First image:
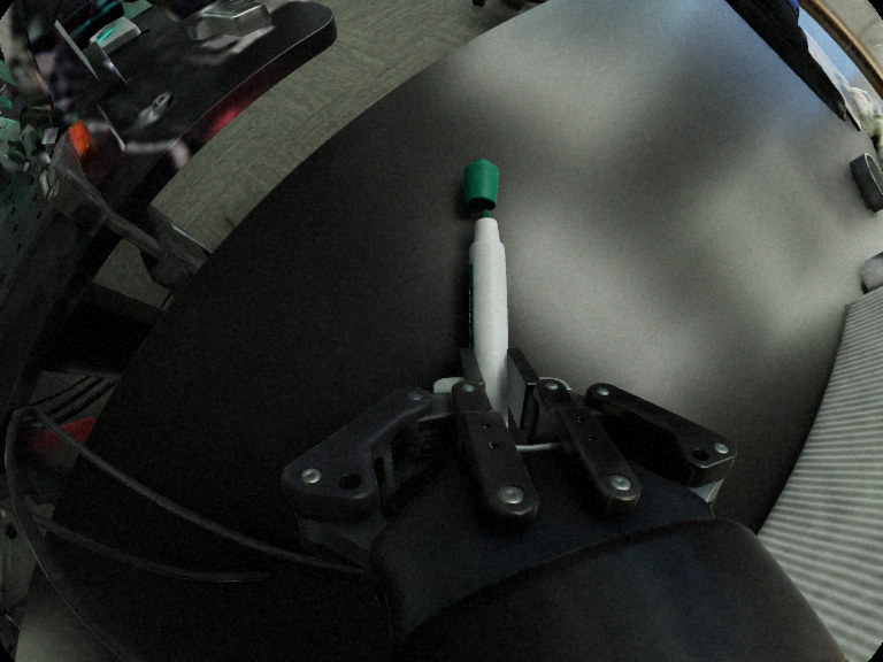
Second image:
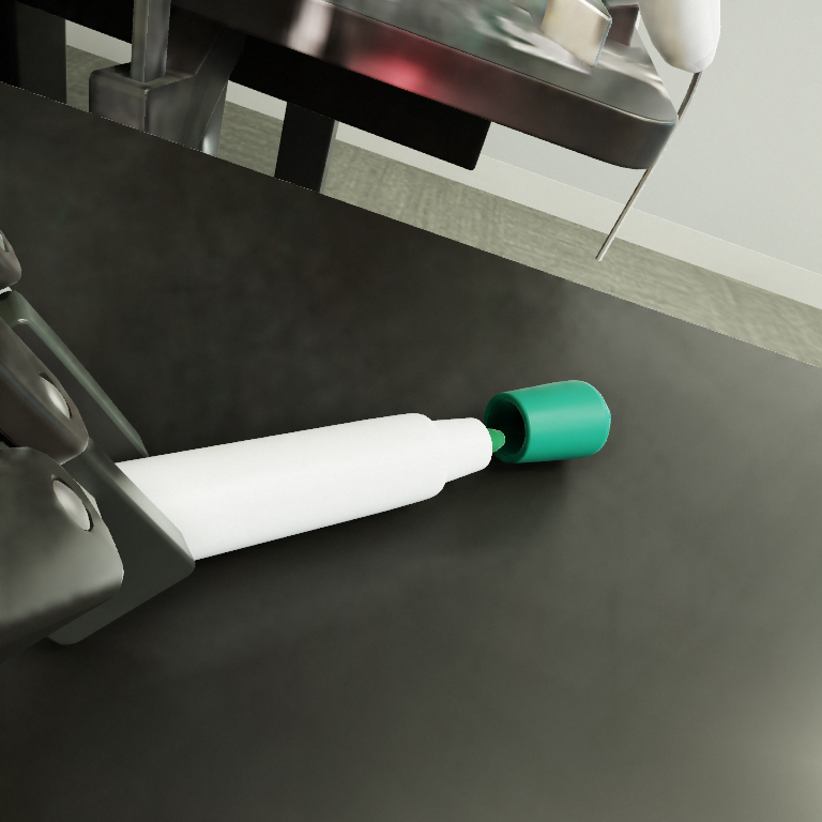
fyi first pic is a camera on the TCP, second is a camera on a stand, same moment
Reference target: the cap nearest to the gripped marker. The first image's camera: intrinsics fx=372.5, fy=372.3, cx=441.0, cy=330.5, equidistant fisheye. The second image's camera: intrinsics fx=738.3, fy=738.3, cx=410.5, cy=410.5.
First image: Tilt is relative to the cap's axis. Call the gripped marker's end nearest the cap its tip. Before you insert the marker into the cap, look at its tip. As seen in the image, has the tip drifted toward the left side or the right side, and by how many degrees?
The left side, 5 degrees

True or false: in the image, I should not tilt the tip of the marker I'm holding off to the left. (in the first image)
True

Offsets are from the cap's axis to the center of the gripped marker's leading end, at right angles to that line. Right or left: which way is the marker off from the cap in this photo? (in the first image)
It's off to the right.

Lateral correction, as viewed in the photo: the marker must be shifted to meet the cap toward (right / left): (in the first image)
Left

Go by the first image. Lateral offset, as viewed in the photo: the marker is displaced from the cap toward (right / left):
Right
